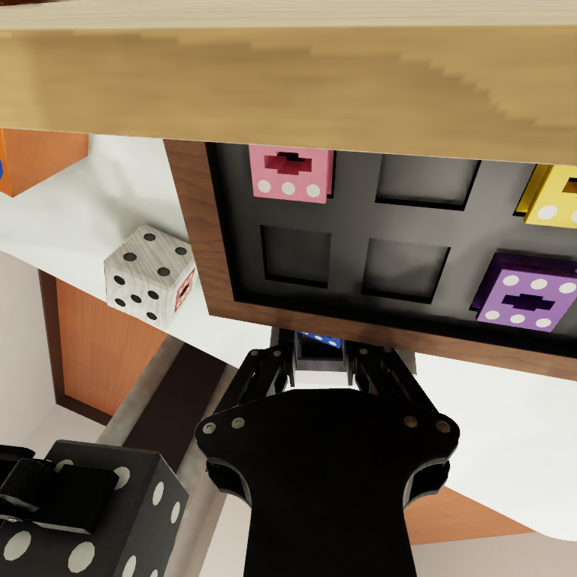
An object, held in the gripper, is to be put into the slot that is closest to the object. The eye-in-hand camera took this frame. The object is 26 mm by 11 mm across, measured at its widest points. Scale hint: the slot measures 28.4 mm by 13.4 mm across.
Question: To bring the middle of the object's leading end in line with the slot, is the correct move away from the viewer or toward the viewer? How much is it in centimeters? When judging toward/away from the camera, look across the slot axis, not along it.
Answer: toward, 0.6 cm
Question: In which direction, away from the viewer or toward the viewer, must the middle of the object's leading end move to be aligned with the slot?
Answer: toward
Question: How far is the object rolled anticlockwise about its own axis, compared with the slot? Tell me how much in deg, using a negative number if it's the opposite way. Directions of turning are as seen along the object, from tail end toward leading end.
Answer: -20
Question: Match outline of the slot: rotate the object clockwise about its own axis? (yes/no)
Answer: no
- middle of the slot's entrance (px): (322, 346)
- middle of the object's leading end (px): (322, 333)
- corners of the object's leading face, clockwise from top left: (304, 317), (347, 333), (340, 349), (297, 332)
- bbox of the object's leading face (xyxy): [297, 317, 347, 349]
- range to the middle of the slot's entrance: 19.8 cm
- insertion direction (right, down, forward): [0.16, 0.45, 0.88]
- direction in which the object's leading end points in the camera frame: [0.09, 0.50, 0.86]
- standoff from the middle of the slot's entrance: 0.3 cm
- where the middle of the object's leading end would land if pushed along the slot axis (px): (322, 335)
